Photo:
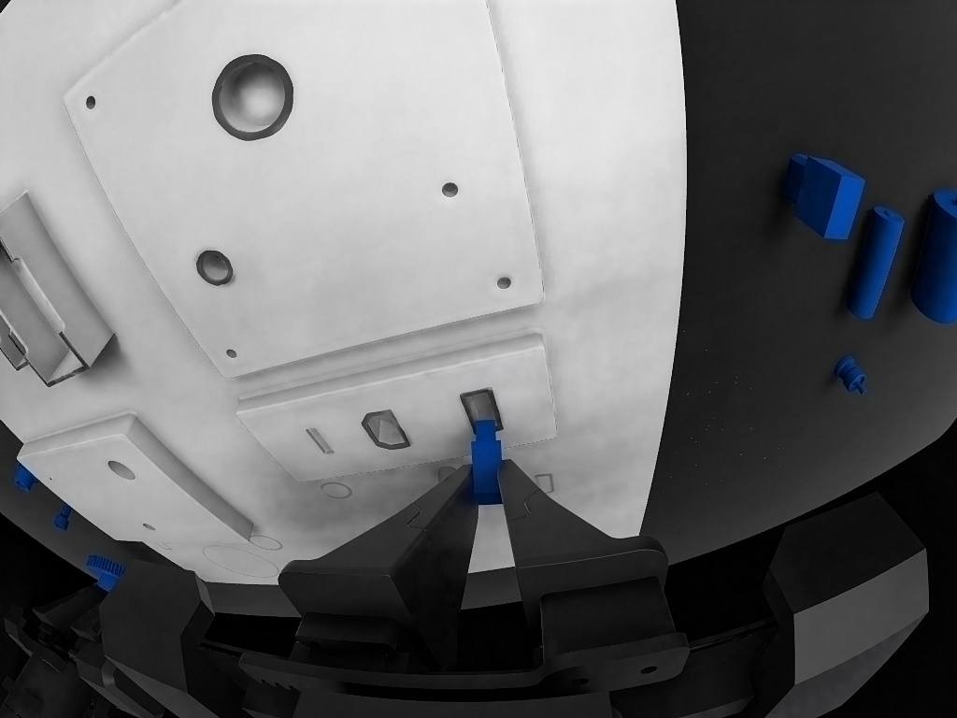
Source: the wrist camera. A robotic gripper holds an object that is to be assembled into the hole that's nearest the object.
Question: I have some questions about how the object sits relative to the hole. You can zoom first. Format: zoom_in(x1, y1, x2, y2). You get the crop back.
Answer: zoom_in(390, 340, 570, 520)
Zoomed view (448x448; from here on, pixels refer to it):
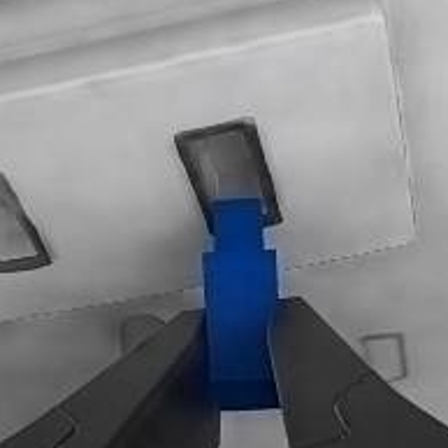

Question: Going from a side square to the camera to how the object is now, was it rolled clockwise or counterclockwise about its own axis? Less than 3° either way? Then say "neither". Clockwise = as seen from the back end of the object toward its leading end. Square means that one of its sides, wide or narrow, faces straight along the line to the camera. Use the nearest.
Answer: neither

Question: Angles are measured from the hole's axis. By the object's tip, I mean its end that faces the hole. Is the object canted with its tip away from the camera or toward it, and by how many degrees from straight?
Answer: Tip toward the camera, 4°

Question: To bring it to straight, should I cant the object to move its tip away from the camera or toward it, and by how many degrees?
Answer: Tip away from the camera, 4°

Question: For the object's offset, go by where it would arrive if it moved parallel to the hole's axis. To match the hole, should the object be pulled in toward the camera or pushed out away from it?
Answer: Pulled in

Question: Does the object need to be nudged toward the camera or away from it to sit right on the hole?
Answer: Toward it

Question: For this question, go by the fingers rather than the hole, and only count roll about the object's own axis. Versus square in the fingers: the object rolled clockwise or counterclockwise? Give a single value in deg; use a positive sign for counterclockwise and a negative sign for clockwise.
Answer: -8

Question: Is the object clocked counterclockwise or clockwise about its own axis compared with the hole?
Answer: Clockwise

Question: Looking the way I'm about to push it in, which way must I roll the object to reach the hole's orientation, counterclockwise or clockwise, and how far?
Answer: Counterclockwise, 10°.

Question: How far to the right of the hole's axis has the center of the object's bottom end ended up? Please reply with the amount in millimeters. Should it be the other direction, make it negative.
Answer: 0.2

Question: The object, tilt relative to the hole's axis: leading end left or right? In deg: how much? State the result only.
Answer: Right, 3°

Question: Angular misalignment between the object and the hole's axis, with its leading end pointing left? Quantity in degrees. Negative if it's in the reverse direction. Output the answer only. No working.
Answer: -3
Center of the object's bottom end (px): (238, 235)
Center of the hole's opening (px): (231, 181)
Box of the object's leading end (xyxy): [212, 197, 262, 269]
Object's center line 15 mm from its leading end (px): (242, 324)
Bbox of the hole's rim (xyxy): [189, 131, 269, 227]
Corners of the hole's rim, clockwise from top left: (189, 142), (243, 131), (269, 217), (220, 227)
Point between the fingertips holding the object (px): (253, 322)
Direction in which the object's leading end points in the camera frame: [-0.03, -0.72, 0.70]
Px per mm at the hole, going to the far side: 4.6
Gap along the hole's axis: 2.4 mm
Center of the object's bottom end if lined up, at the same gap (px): (232, 194)
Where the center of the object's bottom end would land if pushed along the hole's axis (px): (237, 223)
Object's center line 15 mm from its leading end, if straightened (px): (248, 320)
